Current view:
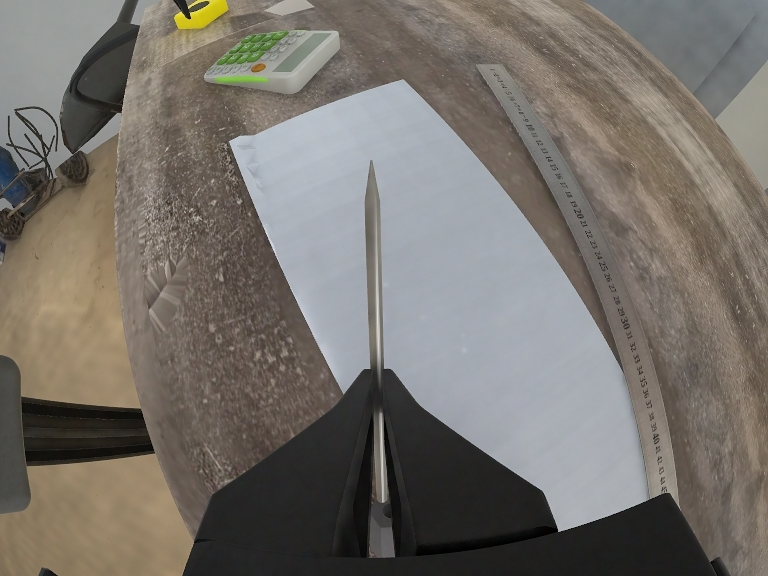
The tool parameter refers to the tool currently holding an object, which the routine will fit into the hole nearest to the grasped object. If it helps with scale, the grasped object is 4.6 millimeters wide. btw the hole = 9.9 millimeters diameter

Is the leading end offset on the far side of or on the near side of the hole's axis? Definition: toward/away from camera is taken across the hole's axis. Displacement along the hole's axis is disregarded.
near side

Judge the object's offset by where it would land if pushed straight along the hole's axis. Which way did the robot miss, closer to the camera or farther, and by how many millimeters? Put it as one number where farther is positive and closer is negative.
-3 mm

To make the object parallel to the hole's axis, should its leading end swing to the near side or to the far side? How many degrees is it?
0 degrees

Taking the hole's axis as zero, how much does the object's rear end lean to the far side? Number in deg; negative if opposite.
0

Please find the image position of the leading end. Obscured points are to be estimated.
(382, 499)

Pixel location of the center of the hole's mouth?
(393, 510)

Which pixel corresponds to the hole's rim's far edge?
(393, 502)

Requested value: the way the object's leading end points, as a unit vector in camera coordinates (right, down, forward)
[0.02, 0.97, 0.26]

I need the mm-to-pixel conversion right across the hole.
2.2

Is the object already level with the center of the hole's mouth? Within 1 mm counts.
no

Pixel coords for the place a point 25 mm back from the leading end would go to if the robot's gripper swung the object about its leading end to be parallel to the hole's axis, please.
(381, 461)
